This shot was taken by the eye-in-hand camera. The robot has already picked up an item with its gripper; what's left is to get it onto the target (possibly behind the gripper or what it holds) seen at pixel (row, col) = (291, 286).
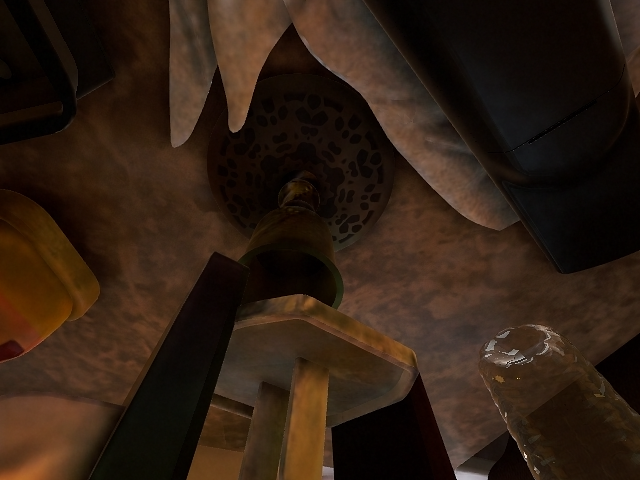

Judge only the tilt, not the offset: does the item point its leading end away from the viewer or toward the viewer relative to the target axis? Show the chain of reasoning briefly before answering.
Leading end at (293, 368)
10 mm back along its center line: (284, 430)
If it were straight, that would be at (289, 426)
The difference has a component of 5.6 px away from the viewer
At about 3.36 px/mm, that's 5.6 / 3.36 = 1.7 mm
Its tail end leans asin(1.7 / 10) = 10° that way, so its leading end points toward the viewer
=> Toward
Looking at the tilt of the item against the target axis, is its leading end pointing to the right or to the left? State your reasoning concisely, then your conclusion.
Leading end at (293, 368)
10 mm back along its center line: (284, 430)
If it were straight, that would be at (289, 426)
The difference has a component of 4.6 px to the left
At about 6.35 px/mm, that's 4.6 / 6.35 = 0.7 mm
Its tail end leans asin(0.7 / 10) = 4° that way, so its leading end points to the right
=> Right
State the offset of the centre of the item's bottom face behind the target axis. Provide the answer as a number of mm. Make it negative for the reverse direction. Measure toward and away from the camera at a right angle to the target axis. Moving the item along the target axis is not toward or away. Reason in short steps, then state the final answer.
Leading end at (293, 368), target at (286, 291)
Gap along the axis ≈ 23.7 mm
Pushed straight on, it lands at (300, 286)
Its miss has a component of 6.3 px toward the viewer
Scale that way ≈ 3.01 px/mm
Offset = 6.3 / 3.01 = 2.1 mm
=> -2.1
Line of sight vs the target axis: 41 deg
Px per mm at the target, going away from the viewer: 3.0
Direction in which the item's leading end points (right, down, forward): [0.08, -0.64, 0.76]
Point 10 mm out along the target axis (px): (282, 320)
